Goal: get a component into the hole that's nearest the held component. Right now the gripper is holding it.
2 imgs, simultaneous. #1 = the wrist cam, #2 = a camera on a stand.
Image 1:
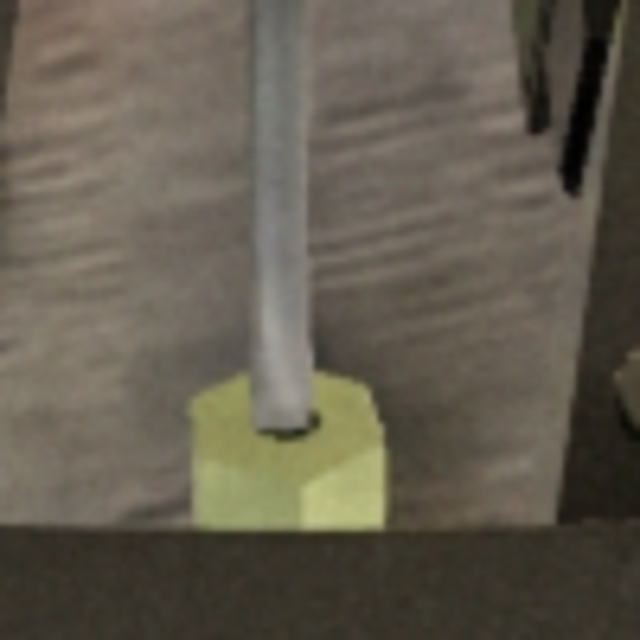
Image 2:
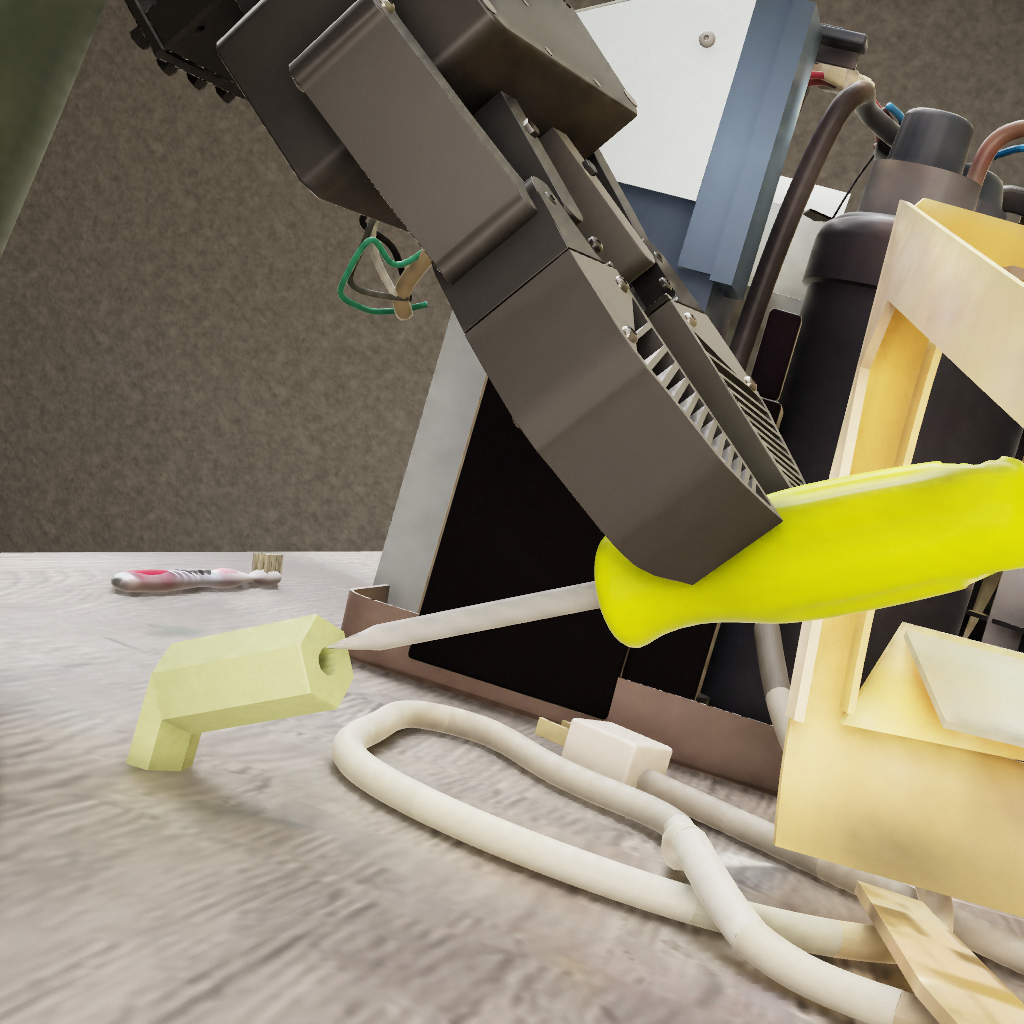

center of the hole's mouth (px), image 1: (286, 421)
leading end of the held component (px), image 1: (281, 428)
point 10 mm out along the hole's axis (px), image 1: (285, 342)
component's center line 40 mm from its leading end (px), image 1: (278, 78)
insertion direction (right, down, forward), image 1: [-0.08, 0.91, 0.40]
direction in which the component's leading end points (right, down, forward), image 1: [-0.07, 0.91, 0.41]
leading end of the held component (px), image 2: (332, 646)
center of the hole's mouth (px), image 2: (327, 661)
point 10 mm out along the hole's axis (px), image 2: (365, 654)
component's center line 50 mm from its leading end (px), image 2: (528, 607)
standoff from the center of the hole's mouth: 1 mm
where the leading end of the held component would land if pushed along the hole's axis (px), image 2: (327, 647)
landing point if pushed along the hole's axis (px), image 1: (281, 439)
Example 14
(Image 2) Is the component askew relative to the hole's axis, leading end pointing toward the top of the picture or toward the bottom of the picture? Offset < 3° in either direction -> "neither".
neither
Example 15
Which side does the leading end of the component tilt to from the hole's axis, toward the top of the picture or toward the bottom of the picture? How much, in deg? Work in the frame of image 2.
down, 0.3°
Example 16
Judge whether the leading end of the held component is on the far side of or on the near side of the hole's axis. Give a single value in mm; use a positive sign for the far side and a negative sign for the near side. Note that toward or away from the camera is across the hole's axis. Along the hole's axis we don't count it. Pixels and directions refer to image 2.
1
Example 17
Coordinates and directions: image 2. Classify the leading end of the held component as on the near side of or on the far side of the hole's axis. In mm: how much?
far side, 1 mm
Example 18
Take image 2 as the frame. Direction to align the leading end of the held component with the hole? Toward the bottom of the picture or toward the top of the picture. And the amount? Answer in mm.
down, 3 mm
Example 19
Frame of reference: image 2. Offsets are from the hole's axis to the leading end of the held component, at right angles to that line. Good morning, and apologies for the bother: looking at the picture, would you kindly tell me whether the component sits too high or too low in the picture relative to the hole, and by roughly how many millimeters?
Too high, by 3 mm
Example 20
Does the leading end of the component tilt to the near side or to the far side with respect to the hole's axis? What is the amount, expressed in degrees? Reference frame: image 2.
near side, 0.3°
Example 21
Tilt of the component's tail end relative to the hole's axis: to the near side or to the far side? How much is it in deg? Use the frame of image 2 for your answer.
far side, 0.3°
